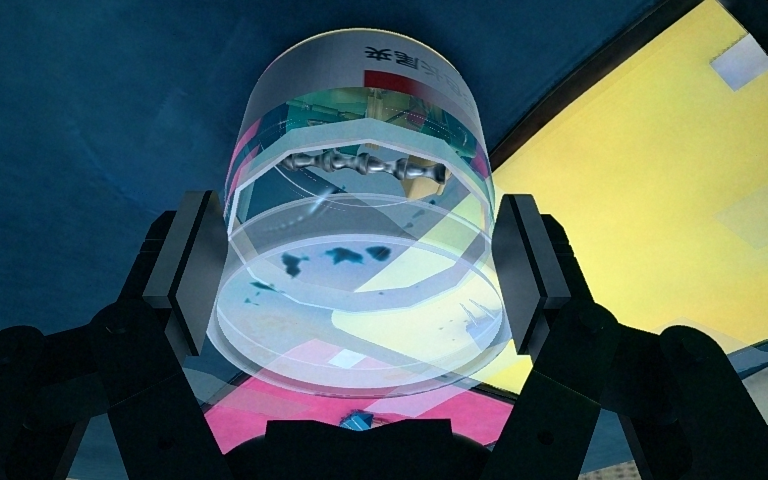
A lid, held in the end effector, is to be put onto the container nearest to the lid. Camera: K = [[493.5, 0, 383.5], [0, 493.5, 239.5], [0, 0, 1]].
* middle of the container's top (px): [361, 243]
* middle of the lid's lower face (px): [361, 301]
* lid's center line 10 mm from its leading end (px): [361, 325]
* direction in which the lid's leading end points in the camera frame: [-0.01, -0.75, 0.66]
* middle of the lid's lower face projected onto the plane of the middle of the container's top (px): [362, 255]
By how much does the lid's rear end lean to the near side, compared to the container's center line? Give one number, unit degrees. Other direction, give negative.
+1.0
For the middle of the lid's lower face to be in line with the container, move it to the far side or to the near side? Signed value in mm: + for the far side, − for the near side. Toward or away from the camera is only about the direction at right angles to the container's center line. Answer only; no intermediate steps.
-6.9
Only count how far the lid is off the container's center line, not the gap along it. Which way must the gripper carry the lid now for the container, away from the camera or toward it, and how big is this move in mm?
Toward the camera, 6.9 mm.
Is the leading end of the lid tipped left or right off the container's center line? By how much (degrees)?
left, 0.1 degrees
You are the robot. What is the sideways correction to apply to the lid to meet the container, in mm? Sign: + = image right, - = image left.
-0.6 mm
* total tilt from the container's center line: 1.0 degrees
